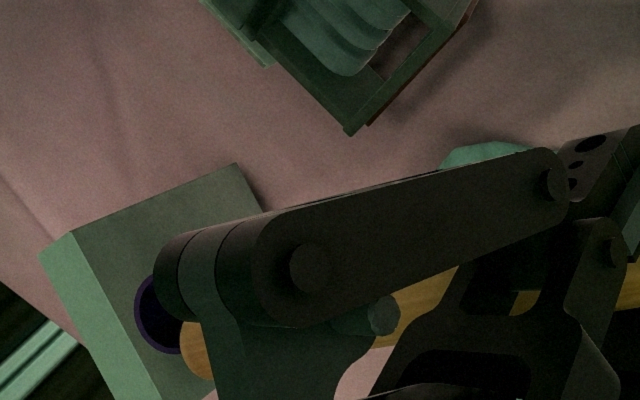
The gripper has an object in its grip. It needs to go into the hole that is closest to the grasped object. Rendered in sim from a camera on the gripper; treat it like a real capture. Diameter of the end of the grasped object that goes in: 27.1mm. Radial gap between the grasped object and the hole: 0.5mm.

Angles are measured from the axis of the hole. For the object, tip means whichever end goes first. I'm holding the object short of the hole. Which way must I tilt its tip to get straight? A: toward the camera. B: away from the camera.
B
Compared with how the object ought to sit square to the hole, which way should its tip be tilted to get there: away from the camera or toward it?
Away from the camera
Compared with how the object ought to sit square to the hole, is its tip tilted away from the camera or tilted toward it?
Toward it
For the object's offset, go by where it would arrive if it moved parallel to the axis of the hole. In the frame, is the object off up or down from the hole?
down
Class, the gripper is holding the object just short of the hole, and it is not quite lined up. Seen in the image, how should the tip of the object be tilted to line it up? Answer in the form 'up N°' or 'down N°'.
down 4°
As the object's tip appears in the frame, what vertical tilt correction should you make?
Tip tilted down
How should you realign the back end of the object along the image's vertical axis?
Tilt it up
